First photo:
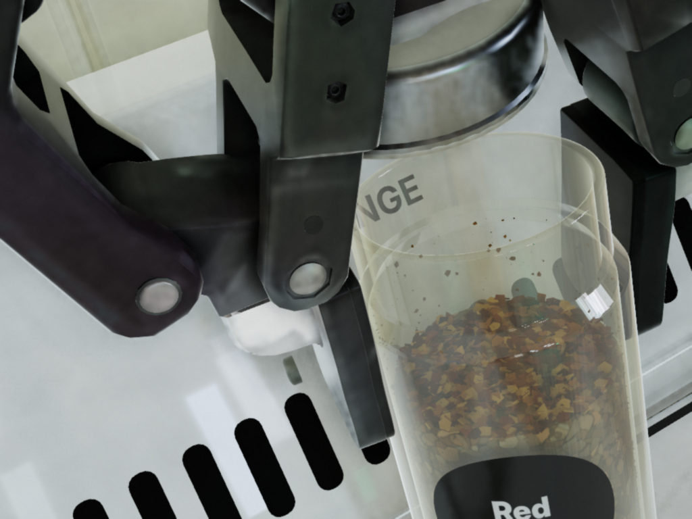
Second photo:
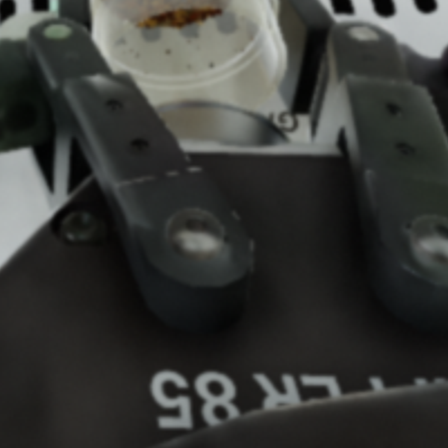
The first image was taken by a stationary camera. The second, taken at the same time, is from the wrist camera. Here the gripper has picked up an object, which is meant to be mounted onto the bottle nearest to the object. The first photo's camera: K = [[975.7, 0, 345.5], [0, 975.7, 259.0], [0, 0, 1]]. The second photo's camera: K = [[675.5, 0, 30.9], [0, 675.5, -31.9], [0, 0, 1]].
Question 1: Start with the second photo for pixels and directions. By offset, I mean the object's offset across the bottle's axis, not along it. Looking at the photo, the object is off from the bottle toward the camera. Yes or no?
No
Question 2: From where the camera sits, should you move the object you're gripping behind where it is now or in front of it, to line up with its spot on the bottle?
In front
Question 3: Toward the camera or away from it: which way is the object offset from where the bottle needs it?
Away
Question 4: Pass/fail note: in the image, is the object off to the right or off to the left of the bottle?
Off to the left
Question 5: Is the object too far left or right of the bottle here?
left
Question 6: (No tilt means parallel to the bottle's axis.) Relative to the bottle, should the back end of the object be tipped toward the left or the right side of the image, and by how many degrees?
Toward the left side, 4 degrees
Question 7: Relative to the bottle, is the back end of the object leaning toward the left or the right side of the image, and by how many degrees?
Toward the right side, 4 degrees
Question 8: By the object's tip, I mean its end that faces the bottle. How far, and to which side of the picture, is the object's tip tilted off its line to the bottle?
4° to the left
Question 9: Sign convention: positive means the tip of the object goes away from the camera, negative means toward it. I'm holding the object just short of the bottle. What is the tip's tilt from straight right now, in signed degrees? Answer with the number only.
14
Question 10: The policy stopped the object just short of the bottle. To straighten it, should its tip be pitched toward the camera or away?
Its tip should be pitched toward the camera.
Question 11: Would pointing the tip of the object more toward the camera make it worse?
No
